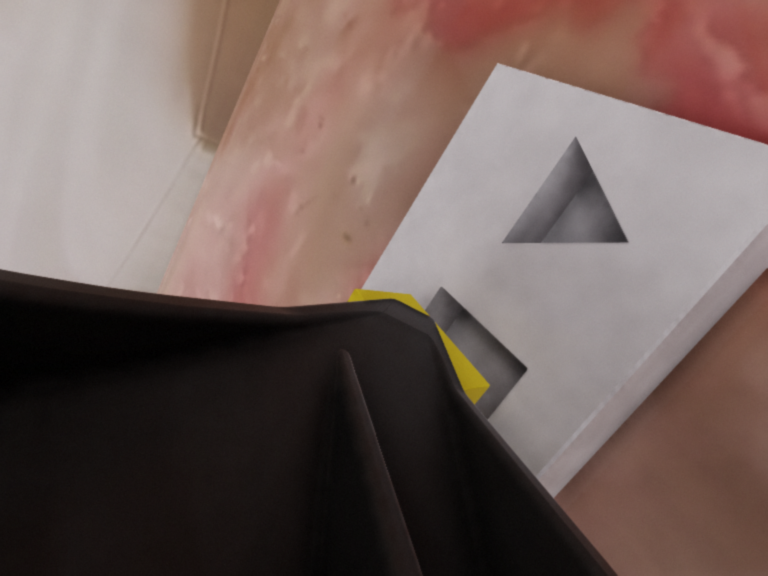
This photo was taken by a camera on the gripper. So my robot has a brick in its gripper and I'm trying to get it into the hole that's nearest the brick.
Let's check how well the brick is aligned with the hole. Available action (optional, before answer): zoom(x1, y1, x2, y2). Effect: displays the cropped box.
zoom(240, 176, 640, 576)
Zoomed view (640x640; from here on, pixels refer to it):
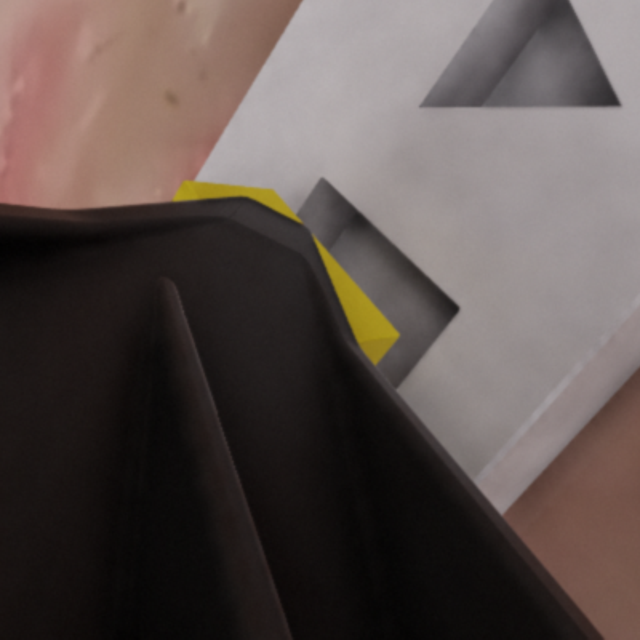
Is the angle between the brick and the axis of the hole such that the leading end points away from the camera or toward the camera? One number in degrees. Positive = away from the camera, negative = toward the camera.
+1
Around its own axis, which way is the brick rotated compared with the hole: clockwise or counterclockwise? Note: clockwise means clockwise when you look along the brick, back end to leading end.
Clockwise
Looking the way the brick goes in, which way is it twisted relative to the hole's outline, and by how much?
Clockwise, 4°
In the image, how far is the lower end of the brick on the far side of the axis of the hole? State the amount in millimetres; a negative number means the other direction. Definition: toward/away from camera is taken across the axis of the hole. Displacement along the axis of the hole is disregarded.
+4.2
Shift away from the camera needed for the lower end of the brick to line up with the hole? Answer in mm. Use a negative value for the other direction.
-4.2
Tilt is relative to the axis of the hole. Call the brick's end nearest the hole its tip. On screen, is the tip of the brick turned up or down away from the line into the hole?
up
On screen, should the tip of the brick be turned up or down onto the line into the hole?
down
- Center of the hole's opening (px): [325, 316]
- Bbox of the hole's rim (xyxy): [223, 175, 461, 474]
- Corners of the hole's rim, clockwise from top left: [321, 175], [461, 308], [328, 474], [223, 322]
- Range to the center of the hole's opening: 11.6 cm
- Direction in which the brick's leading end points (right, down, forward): [0.71, 0.08, 0.70]
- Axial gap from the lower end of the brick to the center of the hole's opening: 6.5 mm
